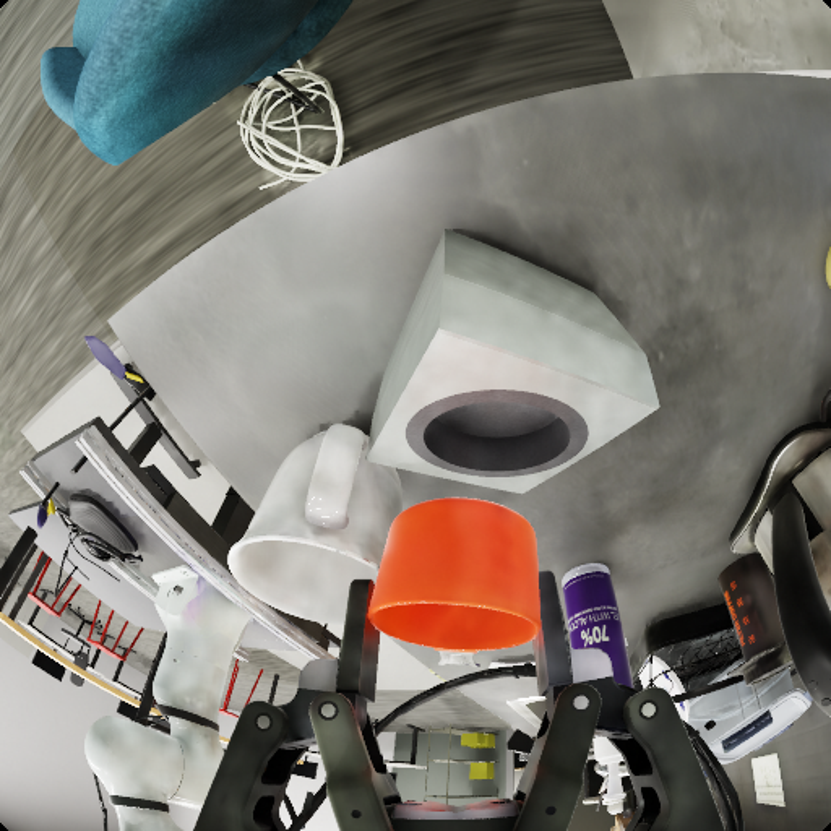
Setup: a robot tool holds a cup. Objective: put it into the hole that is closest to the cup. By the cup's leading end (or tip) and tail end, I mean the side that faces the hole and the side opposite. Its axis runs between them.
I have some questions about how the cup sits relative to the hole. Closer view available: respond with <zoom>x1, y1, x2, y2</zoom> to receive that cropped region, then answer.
<zoom>300, 240, 710, 650</zoom>
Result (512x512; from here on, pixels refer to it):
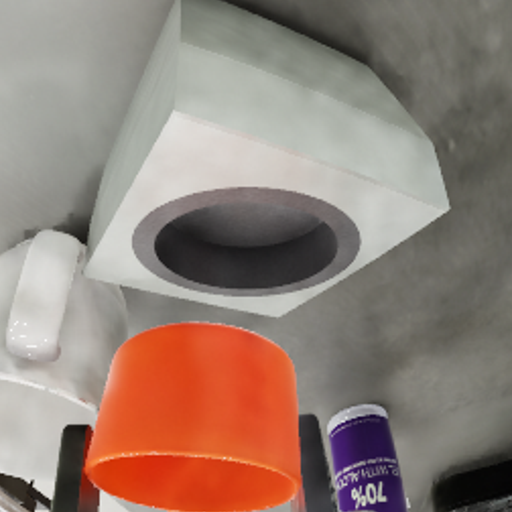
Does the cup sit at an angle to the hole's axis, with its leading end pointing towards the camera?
no
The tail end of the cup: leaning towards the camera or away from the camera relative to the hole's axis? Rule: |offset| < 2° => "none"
towards
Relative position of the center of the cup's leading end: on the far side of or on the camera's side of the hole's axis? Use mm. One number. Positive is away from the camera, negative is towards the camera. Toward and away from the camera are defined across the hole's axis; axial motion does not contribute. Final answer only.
1.9
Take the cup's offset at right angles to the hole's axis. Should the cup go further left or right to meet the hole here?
right
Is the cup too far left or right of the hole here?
left
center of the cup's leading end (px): [203, 369]
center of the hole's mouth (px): [246, 252]
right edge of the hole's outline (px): [336, 254]
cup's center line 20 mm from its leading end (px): [197, 434]
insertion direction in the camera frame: [0.10, -0.86, 0.51]
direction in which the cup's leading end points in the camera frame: [0.14, -0.69, 0.71]
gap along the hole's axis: 35.9 mm
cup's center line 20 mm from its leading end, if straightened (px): [198, 439]
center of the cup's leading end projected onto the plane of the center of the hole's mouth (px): [209, 255]
